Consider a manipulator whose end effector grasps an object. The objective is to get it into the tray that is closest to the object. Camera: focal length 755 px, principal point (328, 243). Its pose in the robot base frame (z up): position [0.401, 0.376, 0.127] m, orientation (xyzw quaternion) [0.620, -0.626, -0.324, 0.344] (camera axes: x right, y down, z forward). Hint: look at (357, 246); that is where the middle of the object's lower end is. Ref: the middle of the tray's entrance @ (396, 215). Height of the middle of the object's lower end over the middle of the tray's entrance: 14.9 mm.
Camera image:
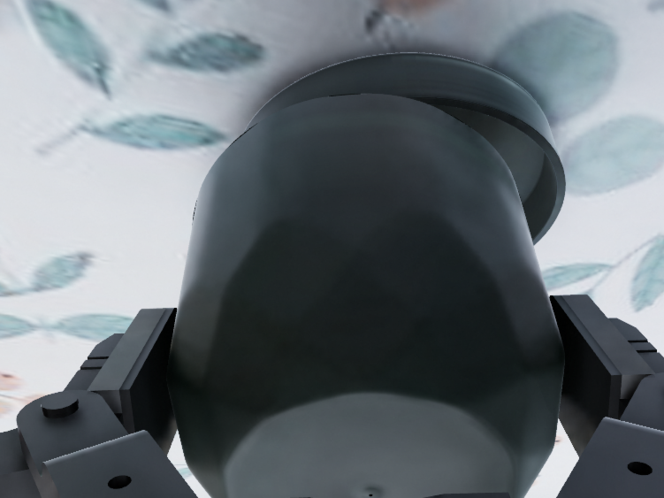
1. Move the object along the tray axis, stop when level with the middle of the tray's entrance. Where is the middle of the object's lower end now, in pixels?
(354, 195)

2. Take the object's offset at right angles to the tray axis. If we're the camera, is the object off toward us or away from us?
toward us

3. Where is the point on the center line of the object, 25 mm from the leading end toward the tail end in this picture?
(361, 317)

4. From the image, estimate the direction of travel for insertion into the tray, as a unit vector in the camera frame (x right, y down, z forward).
[-0.03, -0.83, 0.55]

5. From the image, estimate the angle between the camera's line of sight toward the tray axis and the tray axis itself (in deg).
55

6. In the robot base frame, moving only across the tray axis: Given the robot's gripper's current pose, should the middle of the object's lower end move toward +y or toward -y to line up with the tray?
-y

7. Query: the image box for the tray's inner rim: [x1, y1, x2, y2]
[237, 106, 557, 292]

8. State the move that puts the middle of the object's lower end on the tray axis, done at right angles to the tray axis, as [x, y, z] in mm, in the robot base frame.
[-8.6, -10.8, 0.0]

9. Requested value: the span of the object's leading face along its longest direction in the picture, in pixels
333

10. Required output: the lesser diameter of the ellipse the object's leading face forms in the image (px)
270

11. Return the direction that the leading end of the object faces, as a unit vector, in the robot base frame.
[-0.36, -0.03, -0.93]

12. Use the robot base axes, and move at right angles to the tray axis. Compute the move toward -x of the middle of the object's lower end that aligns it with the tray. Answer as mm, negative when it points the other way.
9

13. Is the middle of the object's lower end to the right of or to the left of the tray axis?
left

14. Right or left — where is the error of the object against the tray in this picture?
Left

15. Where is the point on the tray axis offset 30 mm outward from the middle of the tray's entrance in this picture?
(406, 320)

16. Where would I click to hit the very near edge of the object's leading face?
(341, 93)

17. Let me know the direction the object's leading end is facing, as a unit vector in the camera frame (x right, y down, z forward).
[0.00, -0.58, 0.82]

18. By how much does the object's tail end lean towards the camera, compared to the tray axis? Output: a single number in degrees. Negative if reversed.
21

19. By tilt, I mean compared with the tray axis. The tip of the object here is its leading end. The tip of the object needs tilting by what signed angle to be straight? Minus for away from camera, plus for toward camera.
+21°

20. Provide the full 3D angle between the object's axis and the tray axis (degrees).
21
